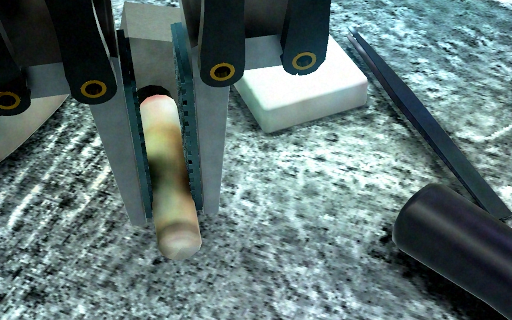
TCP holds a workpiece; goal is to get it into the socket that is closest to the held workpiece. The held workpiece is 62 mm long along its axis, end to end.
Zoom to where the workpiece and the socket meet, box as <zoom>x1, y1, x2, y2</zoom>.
<zoom>70, 60, 240, 230</zoom>
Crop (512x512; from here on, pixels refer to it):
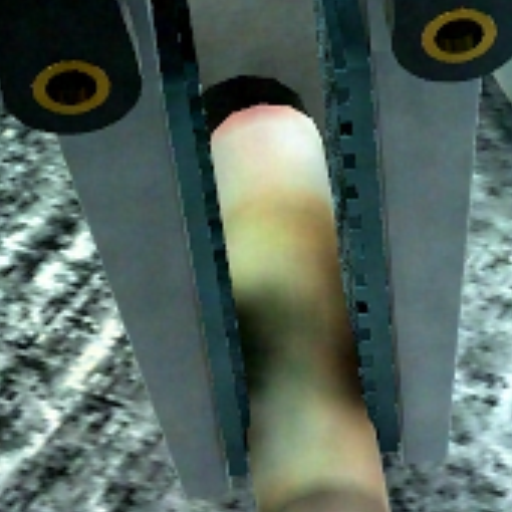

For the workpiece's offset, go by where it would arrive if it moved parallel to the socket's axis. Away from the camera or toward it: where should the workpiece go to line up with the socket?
Away from it

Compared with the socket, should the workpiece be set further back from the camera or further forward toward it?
Further back

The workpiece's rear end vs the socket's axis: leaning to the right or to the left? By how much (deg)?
0 degrees

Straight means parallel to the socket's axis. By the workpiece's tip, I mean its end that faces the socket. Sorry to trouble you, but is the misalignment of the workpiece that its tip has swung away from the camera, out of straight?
No

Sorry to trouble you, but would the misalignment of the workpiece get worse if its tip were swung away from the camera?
No
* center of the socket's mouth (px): (247, 125)
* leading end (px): (263, 139)
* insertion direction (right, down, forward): [-0.18, -0.65, 0.74]
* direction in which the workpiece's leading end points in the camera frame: [-0.19, -0.71, 0.68]
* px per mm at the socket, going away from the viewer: 7.0
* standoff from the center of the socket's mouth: 4.0 mm
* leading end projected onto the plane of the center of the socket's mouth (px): (260, 118)
